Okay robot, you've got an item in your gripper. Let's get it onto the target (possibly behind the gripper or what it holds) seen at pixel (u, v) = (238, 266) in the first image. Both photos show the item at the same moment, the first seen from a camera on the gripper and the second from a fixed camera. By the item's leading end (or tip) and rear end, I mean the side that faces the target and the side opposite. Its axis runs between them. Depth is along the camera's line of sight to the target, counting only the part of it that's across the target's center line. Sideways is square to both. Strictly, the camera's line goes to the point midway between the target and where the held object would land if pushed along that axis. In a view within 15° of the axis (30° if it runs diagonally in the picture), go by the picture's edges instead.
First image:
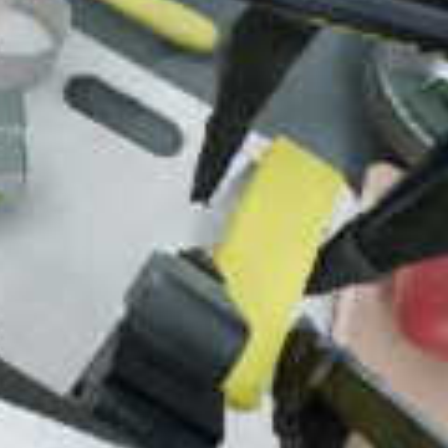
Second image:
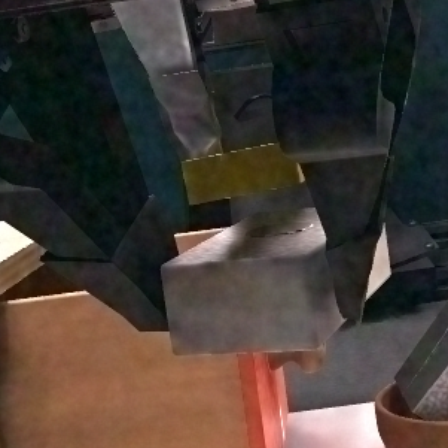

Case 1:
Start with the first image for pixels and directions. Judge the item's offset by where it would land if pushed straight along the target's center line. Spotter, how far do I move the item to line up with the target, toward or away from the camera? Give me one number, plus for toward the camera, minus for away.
-2.2 mm
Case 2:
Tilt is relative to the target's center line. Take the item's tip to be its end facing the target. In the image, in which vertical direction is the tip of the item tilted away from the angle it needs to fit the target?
Up
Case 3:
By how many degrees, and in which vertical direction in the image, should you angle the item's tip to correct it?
5° down
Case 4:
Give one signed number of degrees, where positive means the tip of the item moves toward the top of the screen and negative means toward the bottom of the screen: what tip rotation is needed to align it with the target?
-5
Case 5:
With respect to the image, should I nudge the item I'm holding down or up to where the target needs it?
up
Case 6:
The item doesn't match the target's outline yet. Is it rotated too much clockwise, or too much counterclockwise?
It's rotated too much counterclockwise.
